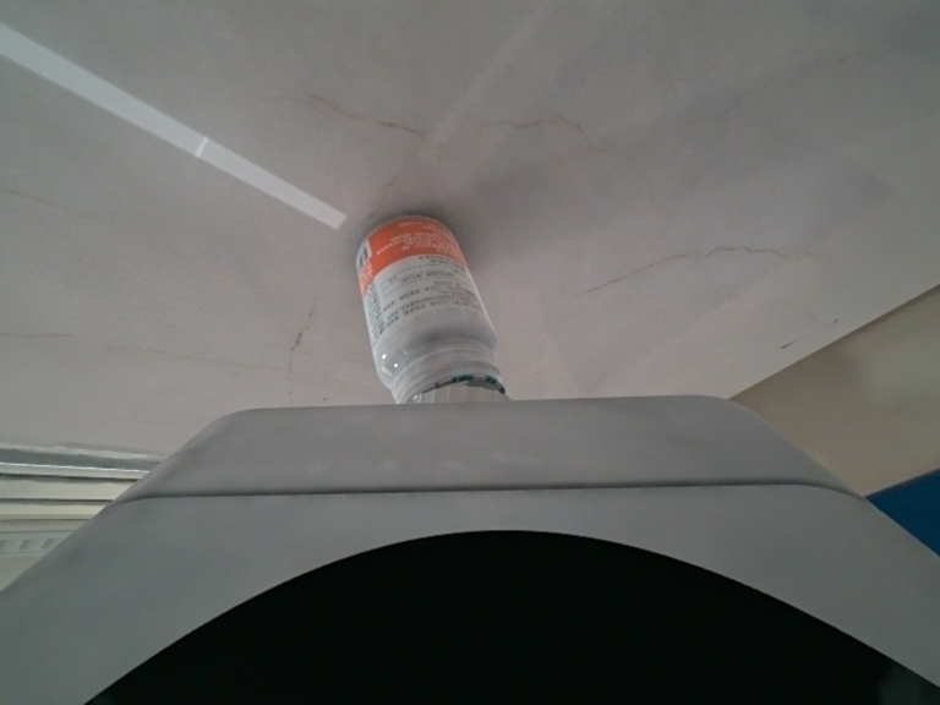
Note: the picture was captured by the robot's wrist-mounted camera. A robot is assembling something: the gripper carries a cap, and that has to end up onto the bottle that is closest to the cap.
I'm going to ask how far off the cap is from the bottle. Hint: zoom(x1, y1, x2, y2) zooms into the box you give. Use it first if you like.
zoom(350, 300, 560, 510)
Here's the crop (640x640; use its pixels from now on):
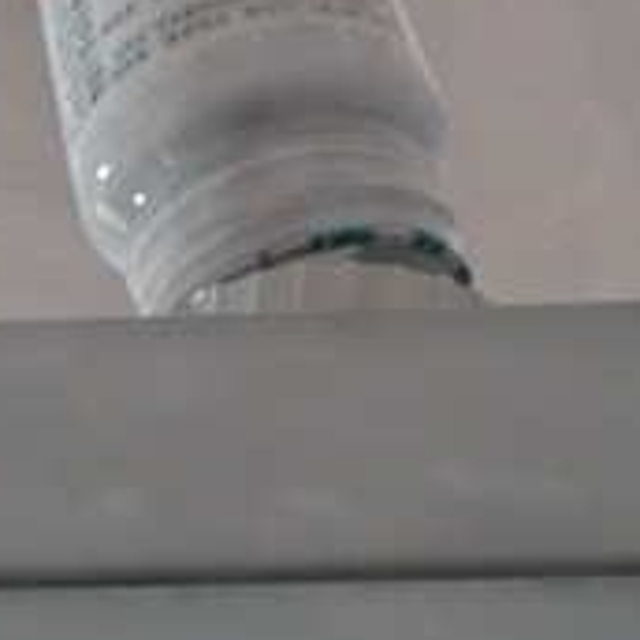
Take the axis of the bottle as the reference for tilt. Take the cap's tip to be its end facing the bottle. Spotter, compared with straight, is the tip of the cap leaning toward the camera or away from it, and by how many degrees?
Away from the camera, 11°
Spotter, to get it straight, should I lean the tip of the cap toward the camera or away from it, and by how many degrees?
Toward the camera, 11°
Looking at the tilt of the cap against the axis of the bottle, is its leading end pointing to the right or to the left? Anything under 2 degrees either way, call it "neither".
right
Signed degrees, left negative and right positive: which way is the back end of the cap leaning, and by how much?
-15°
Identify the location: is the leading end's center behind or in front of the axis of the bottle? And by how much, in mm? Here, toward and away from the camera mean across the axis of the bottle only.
1.4 mm in front
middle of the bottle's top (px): [318, 333]
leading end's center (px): [344, 391]
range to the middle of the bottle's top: 13.9 cm
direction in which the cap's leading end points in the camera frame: [0.01, -0.71, 0.70]
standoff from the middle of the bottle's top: 8.1 mm
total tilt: 19 degrees
